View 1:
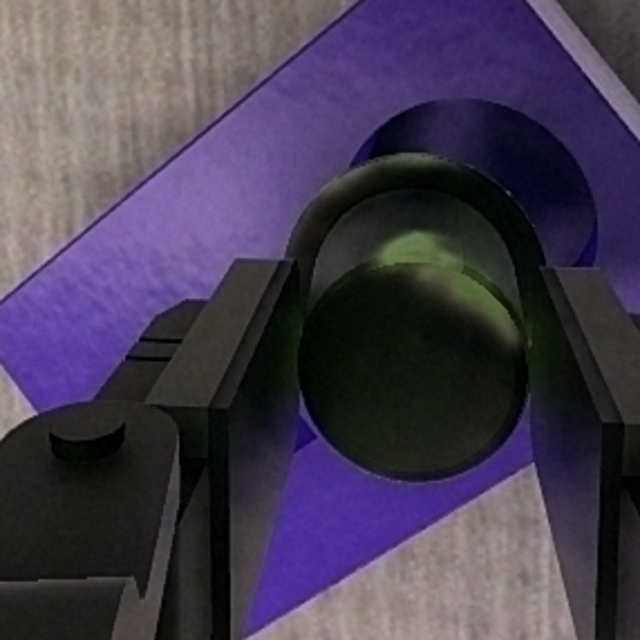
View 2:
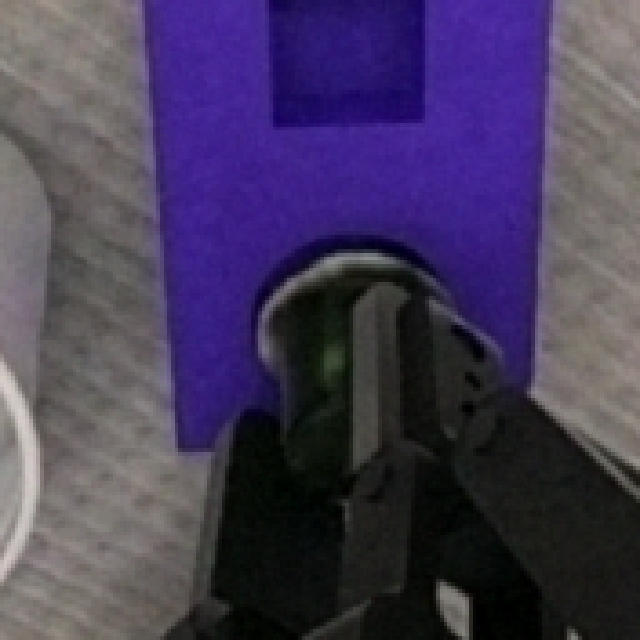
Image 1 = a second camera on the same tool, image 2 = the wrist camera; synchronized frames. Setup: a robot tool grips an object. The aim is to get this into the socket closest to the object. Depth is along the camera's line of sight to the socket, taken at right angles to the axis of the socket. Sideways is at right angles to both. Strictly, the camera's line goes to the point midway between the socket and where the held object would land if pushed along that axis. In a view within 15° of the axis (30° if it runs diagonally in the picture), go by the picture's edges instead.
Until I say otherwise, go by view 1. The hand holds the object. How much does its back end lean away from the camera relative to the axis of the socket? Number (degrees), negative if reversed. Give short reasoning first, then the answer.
Leading end at [413, 283]
20 mm back along its center line: [413, 342]
If it were straight, that would be at [380, 351]
The difference has a component of 21.5 px towards the camera
At about 8.46 px/mm, that's 21.5 / 8.46 = 2.5 mm
Its back end leans asin(2.5 / 20) = 7° that way, so its leading end points away from the camera
=> -7
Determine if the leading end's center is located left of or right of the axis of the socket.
left
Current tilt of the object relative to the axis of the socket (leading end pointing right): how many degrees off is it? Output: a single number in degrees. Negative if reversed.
-8
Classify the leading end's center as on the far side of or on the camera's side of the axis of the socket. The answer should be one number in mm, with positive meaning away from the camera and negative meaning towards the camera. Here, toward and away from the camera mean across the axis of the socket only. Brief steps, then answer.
View 1: leading end at [413, 283], socket at [463, 226]
View 2: leading end at [357, 332], socket at [351, 324]
Let g be the gap along the axis, d the offset away from view 1's camera, and s the offset to the right in view 1
s ≈ -2.9 mm
In view 1 it looks 9.3 mm out along the axis: 0.33 g + 0.94 d + 0.03 s = 9.3
In view 2 it looks 1.5 mm out along the axis: 0.51 g - 0.81 d + 0.3 s = 1.5
Solving: g = 13.2 mm, d = 5.4 mm
=> 5.4
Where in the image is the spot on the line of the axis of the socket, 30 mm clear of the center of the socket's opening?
[428, 311]
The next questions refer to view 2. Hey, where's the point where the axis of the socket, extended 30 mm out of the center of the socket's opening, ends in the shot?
[366, 419]
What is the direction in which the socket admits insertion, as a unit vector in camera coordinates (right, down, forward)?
[-0.06, -0.36, 0.93]
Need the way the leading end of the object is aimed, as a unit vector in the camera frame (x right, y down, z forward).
[0.01, -0.52, 0.85]
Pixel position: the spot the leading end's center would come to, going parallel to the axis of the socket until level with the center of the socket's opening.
[351, 295]
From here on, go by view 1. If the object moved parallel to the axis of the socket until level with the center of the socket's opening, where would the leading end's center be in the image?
[430, 249]
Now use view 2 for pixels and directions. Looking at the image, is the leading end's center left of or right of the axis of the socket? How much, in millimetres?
0.9 mm right
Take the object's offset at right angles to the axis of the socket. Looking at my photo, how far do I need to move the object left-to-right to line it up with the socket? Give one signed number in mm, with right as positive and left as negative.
-0.9 mm
